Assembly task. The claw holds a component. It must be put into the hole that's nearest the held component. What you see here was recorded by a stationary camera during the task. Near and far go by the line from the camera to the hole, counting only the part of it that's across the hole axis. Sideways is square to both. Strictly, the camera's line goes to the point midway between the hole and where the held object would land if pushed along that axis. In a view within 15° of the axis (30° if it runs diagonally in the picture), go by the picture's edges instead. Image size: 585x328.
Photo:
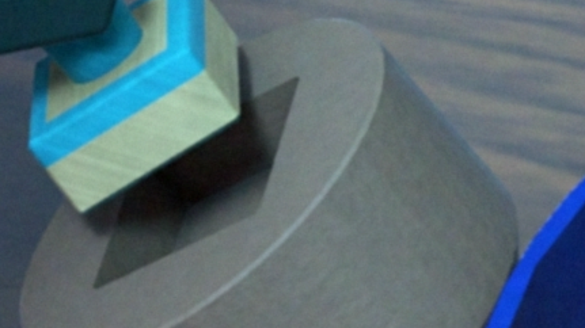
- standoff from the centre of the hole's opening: 8.2 mm
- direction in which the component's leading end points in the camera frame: [0.55, 0.75, 0.38]
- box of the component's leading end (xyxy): [81, 38, 243, 219]
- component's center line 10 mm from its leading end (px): [127, 81]
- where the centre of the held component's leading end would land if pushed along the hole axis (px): [193, 161]

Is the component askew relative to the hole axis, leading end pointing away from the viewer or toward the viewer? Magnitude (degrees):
2 deg toward

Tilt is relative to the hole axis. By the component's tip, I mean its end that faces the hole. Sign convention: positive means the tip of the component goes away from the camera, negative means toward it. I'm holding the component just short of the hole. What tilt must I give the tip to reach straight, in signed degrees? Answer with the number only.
2
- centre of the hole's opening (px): [196, 182]

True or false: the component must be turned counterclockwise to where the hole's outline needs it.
False

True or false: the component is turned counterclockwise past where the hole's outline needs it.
True
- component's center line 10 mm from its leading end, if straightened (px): [124, 85]
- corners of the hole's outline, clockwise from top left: [139, 154], [301, 74], [258, 212], [91, 292]

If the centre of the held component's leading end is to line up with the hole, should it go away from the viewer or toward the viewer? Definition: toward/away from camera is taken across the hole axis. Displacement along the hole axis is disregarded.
toward

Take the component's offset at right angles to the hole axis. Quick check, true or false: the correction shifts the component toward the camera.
True

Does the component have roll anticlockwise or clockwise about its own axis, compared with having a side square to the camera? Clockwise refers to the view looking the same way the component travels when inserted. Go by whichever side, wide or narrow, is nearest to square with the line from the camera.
clockwise

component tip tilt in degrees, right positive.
-5

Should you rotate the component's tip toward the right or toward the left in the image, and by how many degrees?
Toward the right, 5°
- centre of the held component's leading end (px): [162, 127]
